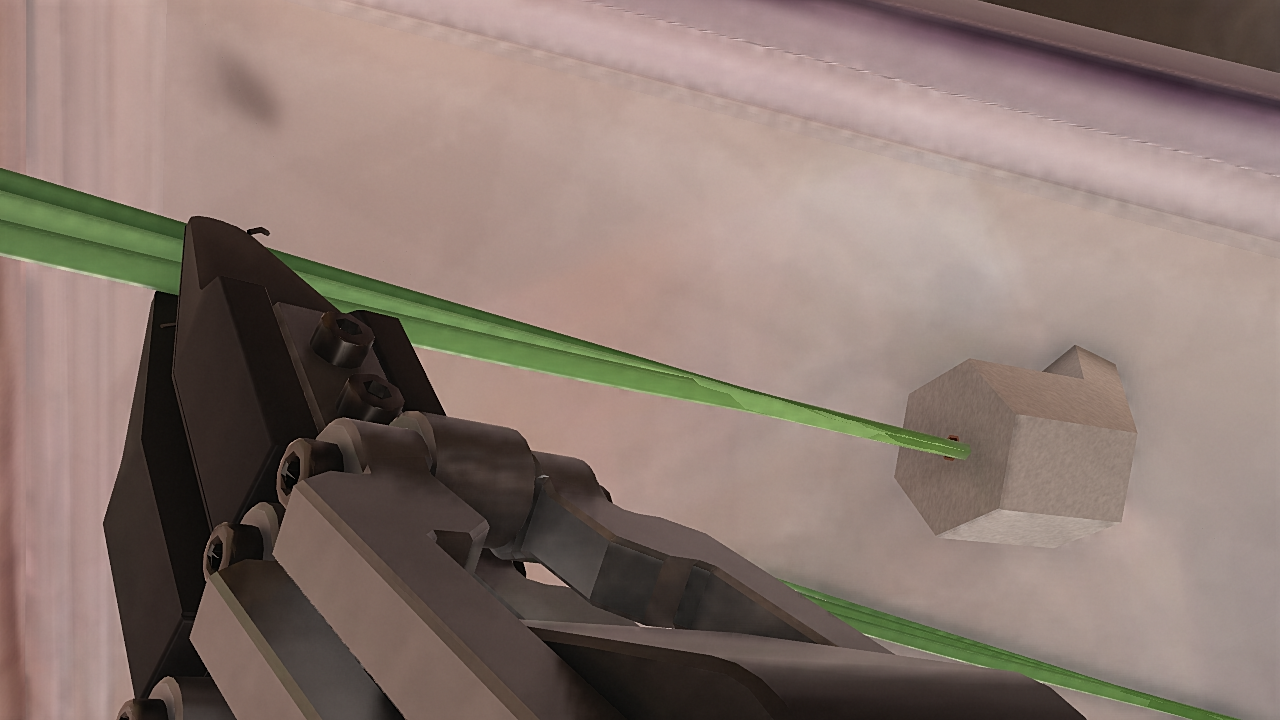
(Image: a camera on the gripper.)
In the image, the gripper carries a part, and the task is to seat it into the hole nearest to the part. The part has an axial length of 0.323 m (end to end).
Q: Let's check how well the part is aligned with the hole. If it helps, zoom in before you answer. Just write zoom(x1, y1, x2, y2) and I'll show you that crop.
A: zoom(860, 370, 1030, 540)
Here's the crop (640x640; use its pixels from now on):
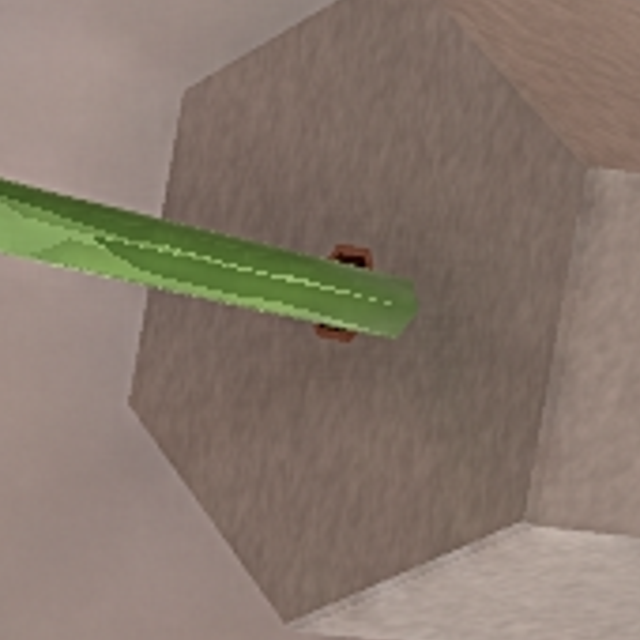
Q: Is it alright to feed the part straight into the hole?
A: Not yet. Swing the part's rear end 4° toward the bottom of the picture and 10° away from the viewer, pivoting on its leading end. Move the part 6.6 mm away from the viewer. Then slide it straight in.
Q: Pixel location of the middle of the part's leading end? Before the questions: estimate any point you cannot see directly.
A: (400, 309)
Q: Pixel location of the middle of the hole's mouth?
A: (343, 293)
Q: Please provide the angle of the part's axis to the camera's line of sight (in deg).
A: 37
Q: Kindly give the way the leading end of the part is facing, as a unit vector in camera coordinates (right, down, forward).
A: [0.77, 0.20, 0.61]
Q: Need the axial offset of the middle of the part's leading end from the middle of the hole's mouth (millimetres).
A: 1.8
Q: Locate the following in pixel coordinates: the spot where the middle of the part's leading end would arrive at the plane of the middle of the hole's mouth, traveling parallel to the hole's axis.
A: (424, 312)
